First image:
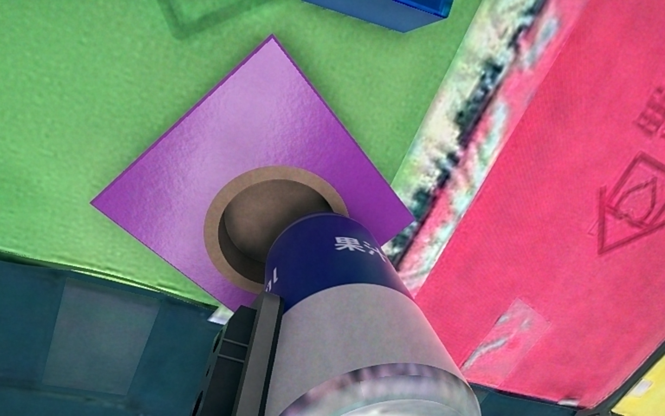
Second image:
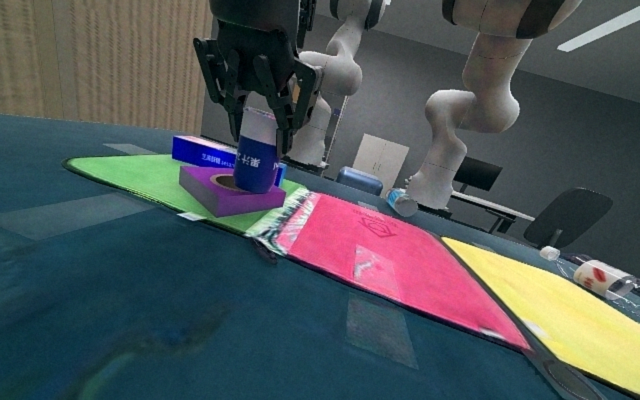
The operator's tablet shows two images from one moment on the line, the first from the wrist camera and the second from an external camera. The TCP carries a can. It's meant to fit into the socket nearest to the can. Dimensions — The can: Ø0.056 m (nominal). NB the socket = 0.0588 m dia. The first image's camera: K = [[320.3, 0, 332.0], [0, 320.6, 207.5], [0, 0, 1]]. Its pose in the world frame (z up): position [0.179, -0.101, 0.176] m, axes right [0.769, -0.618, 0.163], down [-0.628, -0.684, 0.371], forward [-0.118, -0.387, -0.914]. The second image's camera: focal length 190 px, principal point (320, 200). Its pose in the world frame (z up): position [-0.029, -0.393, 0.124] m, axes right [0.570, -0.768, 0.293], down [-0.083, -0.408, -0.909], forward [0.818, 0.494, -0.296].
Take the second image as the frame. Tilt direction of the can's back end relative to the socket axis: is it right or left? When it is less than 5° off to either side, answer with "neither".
neither
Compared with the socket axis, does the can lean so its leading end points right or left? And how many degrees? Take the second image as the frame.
0°
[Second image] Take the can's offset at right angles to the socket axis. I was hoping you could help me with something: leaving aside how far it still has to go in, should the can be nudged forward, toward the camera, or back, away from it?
back
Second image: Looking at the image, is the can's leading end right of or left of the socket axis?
right
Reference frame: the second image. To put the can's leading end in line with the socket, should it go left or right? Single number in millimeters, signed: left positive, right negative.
19.8
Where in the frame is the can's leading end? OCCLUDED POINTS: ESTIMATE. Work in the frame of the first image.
(321, 255)
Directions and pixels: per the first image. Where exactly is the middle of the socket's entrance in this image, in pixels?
(279, 236)
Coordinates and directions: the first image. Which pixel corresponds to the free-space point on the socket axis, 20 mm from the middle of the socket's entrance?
(280, 256)
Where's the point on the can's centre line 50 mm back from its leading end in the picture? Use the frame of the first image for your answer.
(339, 322)
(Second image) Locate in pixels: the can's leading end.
(252, 186)
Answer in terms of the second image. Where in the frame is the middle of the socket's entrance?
(238, 182)
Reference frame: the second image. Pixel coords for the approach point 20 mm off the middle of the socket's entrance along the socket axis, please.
(240, 169)
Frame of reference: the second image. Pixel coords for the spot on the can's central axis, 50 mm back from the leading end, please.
(260, 152)
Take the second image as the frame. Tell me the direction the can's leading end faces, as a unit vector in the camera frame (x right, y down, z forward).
[-0.29, 0.91, 0.29]
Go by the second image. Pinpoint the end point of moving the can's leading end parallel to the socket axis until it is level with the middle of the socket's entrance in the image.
(252, 188)
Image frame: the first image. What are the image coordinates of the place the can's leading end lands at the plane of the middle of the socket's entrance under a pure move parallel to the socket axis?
(320, 253)
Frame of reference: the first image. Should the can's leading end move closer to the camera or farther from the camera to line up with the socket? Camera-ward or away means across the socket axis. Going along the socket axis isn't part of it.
closer
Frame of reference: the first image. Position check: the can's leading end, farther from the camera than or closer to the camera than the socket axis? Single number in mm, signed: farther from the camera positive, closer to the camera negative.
13.7
